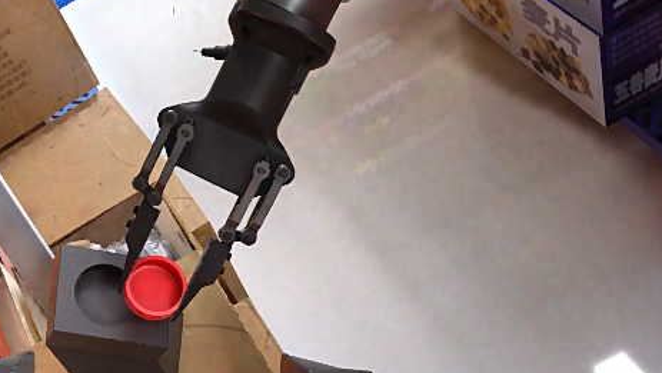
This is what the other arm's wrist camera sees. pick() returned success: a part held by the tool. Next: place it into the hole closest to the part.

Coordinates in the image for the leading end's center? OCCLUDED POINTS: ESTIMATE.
(152, 291)

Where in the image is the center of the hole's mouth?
(106, 294)

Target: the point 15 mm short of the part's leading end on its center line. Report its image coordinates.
(155, 286)

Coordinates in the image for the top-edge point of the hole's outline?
(105, 263)

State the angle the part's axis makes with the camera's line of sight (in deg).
15 deg

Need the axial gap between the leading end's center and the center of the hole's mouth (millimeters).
19 mm

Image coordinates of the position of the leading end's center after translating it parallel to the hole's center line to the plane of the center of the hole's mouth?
(144, 301)

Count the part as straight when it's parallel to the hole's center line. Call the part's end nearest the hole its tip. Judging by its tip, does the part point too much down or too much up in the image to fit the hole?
up

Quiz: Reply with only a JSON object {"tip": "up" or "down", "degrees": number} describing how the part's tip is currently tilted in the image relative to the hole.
{"tip": "up", "degrees": 9}

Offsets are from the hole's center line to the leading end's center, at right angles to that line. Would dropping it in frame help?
No

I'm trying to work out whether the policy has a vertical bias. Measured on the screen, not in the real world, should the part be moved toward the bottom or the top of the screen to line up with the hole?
Top

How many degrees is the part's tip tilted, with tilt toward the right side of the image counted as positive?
8°

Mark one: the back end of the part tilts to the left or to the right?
left

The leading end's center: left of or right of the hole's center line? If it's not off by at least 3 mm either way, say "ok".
right
